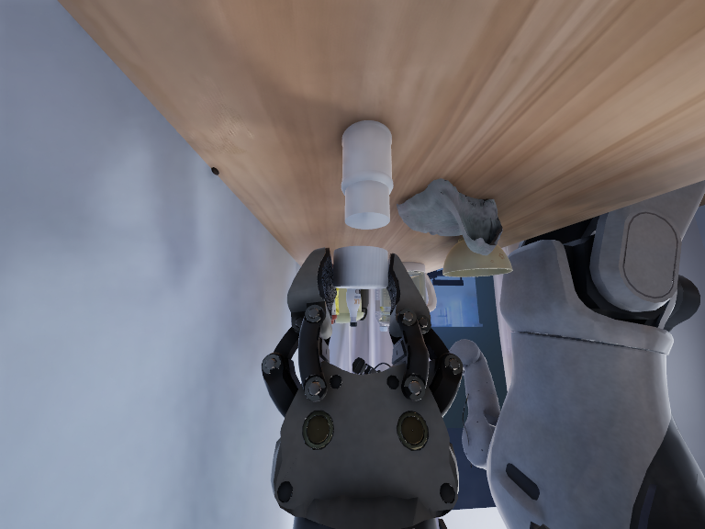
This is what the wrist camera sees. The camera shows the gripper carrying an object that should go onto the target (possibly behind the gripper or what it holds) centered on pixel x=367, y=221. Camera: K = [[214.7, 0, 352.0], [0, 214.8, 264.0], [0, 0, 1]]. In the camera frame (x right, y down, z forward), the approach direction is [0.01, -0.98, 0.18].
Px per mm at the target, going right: 1.4
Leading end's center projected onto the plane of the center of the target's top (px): [360, 220]
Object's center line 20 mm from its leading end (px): [360, 281]
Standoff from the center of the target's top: 23 mm
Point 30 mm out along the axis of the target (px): [367, 262]

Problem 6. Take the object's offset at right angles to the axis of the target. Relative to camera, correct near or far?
Far

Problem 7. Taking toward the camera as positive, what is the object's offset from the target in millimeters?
3 mm
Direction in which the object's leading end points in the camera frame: [0.02, -0.99, 0.16]
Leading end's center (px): [360, 252]
